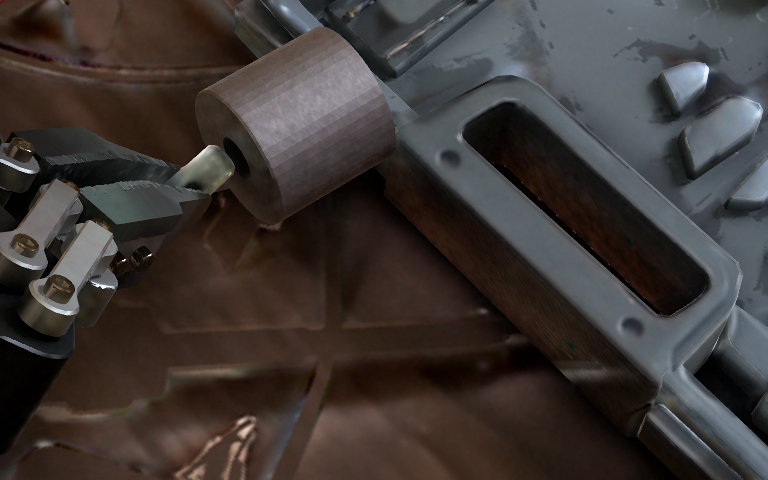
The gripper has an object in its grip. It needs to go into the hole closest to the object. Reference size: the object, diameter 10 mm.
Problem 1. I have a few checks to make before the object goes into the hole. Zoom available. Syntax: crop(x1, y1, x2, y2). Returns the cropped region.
crop(150, 90, 280, 220)
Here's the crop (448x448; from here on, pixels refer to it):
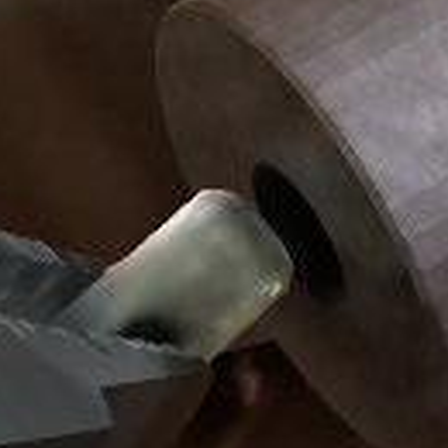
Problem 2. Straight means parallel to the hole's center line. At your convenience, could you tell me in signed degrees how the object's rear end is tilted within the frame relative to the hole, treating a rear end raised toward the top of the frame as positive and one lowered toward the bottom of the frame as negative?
-11.4°
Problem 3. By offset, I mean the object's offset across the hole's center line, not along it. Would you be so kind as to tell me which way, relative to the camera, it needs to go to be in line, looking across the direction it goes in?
Toward the camera
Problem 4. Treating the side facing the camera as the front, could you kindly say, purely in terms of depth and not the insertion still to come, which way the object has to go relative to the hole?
Toward the front
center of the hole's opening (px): (299, 237)
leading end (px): (253, 233)
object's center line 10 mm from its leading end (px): (148, 326)
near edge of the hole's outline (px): (322, 224)
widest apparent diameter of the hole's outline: 168 px
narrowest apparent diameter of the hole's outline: 51 px
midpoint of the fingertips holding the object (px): (161, 351)
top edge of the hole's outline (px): (256, 163)
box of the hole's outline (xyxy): [252, 163, 346, 310]
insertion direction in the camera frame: [0.80, -0.49, 0.35]
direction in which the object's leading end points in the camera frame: [0.68, -0.65, 0.34]
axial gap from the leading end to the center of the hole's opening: 0.20 cm
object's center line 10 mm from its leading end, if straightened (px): (130, 303)
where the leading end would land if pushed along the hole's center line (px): (276, 219)
